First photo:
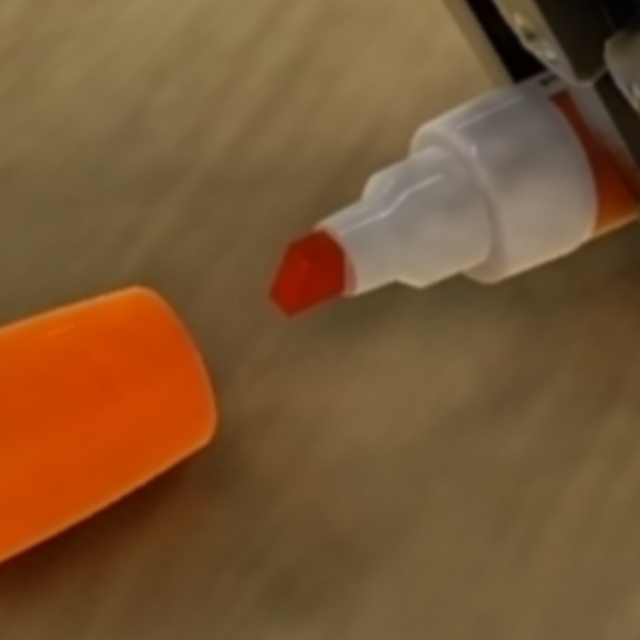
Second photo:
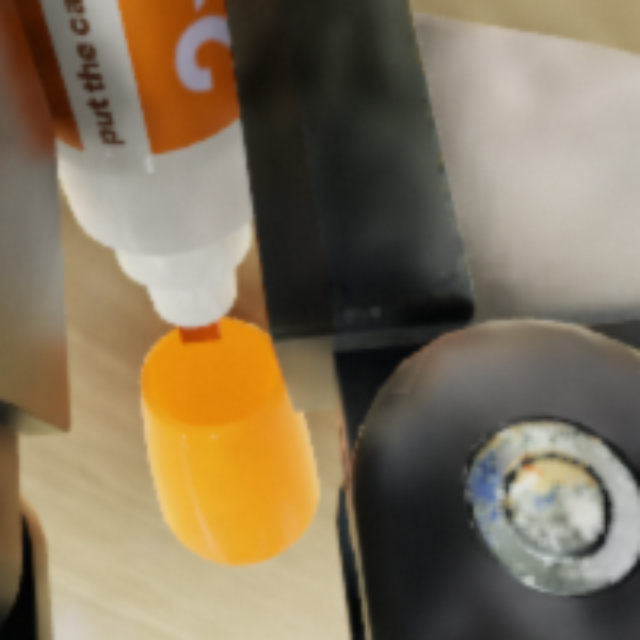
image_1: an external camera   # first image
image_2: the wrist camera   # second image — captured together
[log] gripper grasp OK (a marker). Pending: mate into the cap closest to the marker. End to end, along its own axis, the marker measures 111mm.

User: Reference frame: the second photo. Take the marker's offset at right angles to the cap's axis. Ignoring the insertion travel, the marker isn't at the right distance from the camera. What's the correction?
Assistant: Move it farther from the camera.
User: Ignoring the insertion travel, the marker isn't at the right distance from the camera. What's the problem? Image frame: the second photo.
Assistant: It's too close to the camera.
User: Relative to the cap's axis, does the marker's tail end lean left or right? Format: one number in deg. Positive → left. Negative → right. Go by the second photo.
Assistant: 0
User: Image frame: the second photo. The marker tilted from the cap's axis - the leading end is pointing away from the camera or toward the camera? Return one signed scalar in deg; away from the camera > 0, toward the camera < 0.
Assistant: 1
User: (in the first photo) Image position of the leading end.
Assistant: (277,294)
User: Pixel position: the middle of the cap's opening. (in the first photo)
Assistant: (172,364)
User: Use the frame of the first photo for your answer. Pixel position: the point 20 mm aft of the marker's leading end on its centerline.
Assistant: (462,210)
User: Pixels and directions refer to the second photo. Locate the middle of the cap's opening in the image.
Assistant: (212,372)
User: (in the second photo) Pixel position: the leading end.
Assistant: (202,328)
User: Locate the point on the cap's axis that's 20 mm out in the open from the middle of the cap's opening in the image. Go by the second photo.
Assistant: (183,234)
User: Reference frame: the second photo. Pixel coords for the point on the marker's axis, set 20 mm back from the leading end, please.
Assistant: (169,169)
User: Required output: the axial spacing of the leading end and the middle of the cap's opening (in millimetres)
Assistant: 10.6 mm
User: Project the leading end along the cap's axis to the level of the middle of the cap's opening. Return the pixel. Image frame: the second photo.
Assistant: (216,396)
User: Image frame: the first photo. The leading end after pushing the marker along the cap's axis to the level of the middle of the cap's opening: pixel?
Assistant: (171,341)
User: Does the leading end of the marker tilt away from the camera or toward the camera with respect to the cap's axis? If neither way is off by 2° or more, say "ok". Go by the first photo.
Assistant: ok
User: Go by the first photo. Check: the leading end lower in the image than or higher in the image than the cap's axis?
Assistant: Higher
